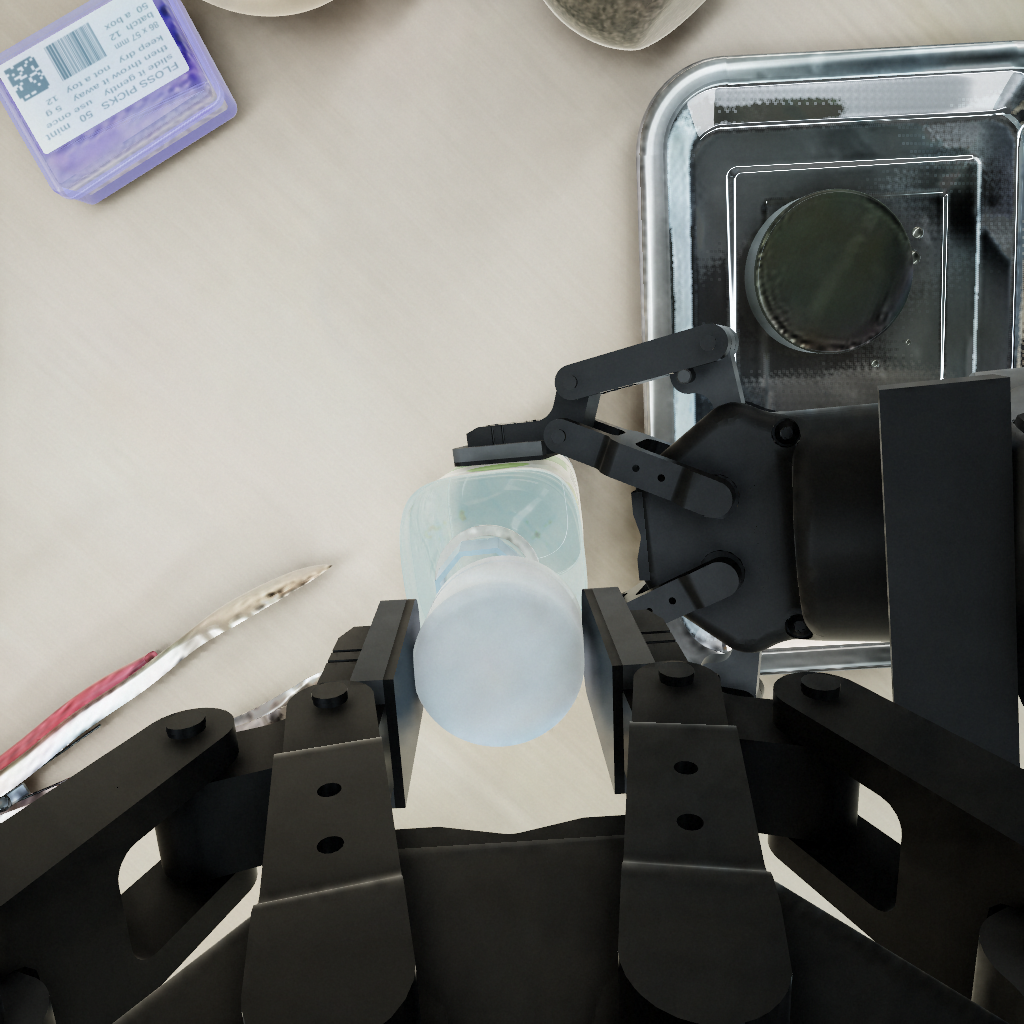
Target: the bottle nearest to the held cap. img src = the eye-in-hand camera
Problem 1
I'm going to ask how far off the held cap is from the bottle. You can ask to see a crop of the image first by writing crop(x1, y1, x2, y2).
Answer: crop(370, 500, 680, 810)
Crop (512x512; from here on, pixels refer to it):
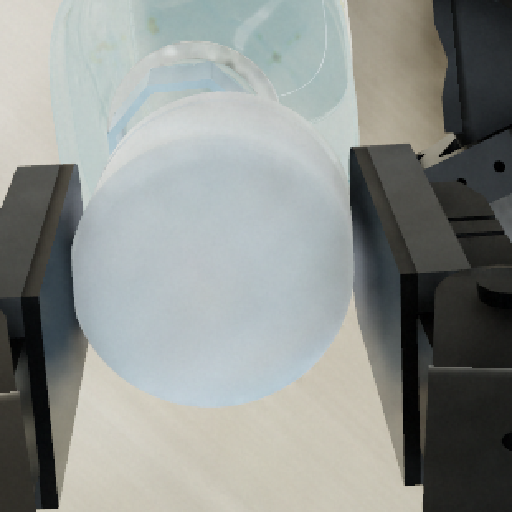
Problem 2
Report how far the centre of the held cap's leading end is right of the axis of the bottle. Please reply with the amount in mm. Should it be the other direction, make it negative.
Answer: 5.3
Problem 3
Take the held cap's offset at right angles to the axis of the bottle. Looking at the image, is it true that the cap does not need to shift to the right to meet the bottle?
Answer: Yes
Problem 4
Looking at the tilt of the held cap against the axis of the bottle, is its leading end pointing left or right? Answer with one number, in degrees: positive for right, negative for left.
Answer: -1
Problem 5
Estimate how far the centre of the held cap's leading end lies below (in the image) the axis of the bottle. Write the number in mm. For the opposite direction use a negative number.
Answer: -6.8
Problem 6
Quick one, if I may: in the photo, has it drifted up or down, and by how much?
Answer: Up, 6.8 mm
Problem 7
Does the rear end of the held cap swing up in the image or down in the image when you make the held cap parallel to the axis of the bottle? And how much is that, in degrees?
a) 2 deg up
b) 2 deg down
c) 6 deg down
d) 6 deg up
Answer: a
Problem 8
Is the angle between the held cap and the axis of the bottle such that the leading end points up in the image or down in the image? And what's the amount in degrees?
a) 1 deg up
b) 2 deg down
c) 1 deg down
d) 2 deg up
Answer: d
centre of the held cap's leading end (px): x=223, y=216
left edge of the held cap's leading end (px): x=93, y=217
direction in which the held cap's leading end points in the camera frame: [-0.03, -0.18, 0.98]
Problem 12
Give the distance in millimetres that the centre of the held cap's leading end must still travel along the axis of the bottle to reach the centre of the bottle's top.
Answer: Hard to tell when looking along the axis: probably 48 to 72 mm. A look from the side would settle it.
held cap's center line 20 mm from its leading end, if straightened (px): x=225, y=269
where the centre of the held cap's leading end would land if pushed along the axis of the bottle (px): x=219, y=117
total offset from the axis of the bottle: 8.6 mm
